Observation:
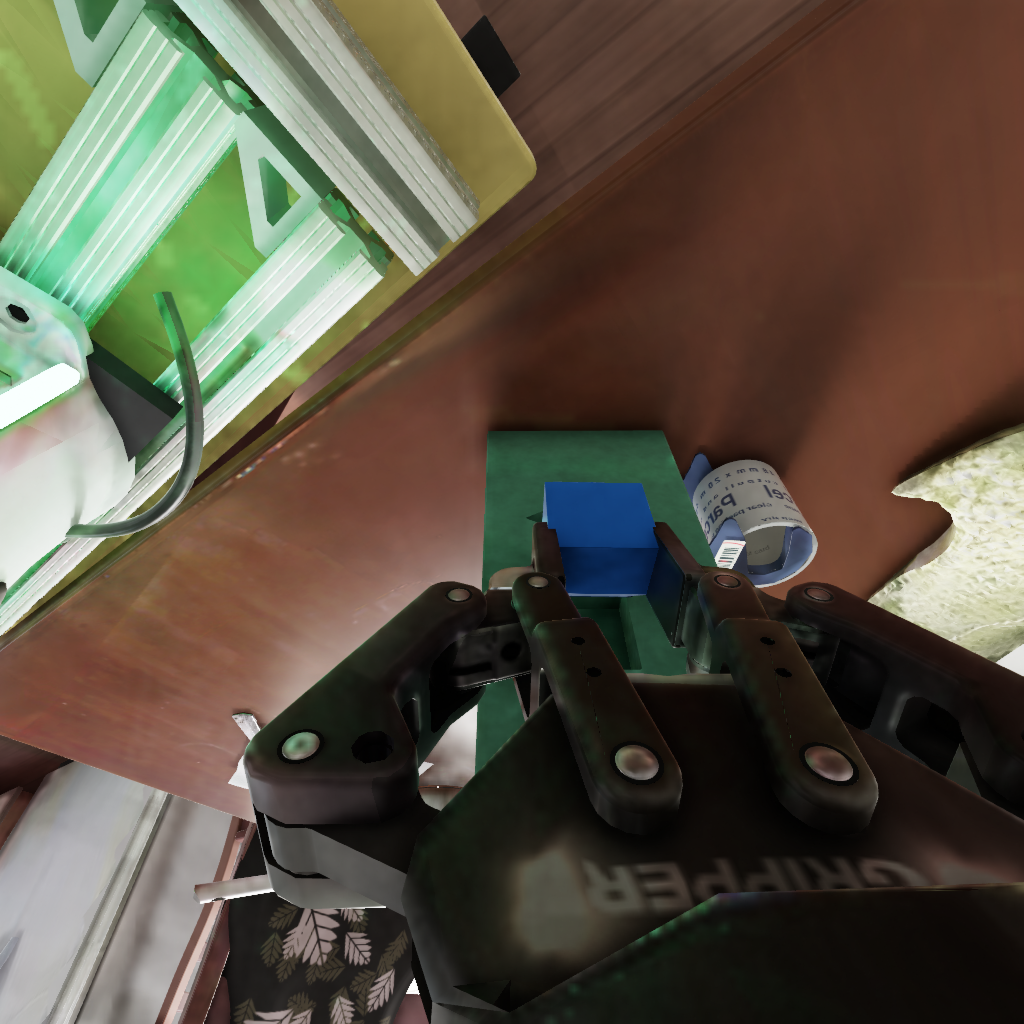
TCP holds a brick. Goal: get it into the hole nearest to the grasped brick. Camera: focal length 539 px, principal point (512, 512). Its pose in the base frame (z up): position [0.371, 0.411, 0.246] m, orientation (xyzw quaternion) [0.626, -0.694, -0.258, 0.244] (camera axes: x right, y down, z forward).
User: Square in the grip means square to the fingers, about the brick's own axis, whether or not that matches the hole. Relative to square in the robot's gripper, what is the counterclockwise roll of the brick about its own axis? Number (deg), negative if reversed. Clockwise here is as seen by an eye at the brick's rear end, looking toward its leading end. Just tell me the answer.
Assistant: -1.3
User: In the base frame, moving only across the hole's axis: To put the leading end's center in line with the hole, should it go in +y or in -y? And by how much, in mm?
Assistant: +y, 1 mm
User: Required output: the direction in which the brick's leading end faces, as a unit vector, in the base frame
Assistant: [-0.99, 0.11, 0.06]
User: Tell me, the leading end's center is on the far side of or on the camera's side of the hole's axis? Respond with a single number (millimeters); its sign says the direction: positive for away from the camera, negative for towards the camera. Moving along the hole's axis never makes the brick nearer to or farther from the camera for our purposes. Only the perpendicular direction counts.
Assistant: 4
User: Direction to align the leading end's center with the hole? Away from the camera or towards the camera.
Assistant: Towards
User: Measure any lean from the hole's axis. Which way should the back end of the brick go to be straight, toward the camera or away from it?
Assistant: Toward the camera, by 3.3°.
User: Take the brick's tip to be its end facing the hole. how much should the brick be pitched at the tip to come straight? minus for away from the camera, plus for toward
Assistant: -3.3°
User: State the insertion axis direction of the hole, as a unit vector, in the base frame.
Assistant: [-0.99, 0.10, 0.00]
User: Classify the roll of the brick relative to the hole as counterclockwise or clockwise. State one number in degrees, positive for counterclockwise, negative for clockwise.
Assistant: -1.1
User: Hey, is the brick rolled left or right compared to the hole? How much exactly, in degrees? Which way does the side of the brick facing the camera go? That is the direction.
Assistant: Left, 1.1 deg
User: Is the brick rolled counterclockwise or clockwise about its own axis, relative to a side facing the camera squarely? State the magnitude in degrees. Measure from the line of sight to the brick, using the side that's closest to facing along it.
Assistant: Counterclockwise, 12.0 deg
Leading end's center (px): (591, 568)
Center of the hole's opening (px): (581, 625)
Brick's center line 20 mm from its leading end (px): (597, 521)
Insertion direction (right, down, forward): [0.00, 0.75, 0.66]
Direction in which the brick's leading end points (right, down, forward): [-0.01, 0.78, 0.62]
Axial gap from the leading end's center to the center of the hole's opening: 26 mm
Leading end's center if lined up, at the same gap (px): (588, 576)
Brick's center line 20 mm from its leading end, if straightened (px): (597, 524)
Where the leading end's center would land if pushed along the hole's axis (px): (583, 616)
